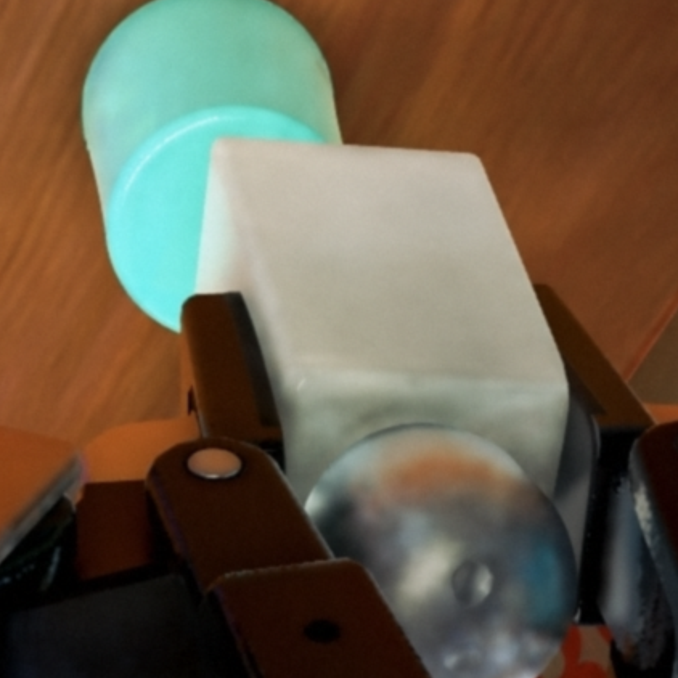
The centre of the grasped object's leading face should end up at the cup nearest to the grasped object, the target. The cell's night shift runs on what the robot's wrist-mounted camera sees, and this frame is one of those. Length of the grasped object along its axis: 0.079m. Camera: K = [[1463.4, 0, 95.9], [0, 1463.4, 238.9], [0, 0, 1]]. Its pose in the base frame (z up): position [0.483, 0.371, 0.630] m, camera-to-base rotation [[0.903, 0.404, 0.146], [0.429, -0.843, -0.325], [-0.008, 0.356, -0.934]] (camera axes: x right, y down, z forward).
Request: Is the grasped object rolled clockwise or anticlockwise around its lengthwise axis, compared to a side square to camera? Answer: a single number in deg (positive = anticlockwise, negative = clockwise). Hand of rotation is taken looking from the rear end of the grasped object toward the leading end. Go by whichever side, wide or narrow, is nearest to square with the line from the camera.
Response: -25

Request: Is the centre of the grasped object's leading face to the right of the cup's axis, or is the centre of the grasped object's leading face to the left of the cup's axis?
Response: right

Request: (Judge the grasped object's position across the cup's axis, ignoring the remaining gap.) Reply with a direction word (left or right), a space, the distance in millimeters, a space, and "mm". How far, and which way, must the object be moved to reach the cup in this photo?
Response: left 11.5 mm

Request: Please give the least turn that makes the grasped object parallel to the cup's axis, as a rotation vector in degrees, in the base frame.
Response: [-3, -2, 0]

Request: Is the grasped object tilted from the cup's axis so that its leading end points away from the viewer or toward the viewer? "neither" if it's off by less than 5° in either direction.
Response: neither

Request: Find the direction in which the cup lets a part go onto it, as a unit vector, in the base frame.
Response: [0.00, 0.00, -1.00]

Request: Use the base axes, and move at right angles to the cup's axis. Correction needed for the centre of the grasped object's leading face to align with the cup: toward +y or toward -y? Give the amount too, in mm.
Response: 9.0 mm -y

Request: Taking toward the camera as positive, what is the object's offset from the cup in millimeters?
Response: 1.5 mm

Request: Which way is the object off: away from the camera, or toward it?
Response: toward

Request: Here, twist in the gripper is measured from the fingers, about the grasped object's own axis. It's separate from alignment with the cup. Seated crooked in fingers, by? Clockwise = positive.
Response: +6°

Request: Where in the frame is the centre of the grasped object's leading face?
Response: (327, 263)

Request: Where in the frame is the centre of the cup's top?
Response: (233, 231)

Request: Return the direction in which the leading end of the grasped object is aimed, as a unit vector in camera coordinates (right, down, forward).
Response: [0.00, -0.41, 0.91]

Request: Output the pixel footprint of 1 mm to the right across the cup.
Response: 6.6

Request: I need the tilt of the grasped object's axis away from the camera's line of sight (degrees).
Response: 27

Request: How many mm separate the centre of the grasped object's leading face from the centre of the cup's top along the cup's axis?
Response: 25.5 mm

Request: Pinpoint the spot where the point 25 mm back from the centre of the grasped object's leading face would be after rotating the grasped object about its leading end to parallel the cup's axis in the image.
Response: (357, 342)
